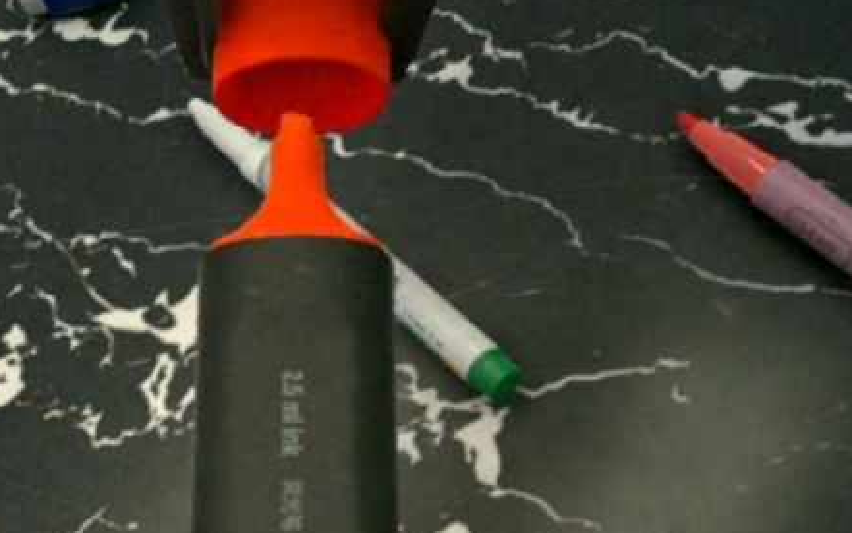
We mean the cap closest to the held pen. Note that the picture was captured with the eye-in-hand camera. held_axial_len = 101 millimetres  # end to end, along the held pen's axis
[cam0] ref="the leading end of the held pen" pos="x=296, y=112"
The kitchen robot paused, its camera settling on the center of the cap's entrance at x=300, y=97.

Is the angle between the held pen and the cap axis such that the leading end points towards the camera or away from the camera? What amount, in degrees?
Towards, 5°
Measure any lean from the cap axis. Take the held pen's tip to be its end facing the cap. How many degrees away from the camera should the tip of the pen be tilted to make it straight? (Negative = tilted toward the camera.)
5°
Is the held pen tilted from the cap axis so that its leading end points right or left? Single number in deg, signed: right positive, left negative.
-1
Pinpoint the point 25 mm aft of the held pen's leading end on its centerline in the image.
x=295, y=253
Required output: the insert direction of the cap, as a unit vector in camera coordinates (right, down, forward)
[0.03, -0.88, 0.47]
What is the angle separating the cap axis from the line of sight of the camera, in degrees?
45°
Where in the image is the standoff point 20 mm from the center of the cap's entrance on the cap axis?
x=297, y=201
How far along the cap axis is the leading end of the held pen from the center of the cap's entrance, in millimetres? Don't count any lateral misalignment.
2.8 mm
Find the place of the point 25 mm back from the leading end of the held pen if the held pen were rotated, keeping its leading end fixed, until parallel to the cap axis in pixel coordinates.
x=292, y=245
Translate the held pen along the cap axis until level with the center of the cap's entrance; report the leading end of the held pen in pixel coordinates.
x=296, y=98
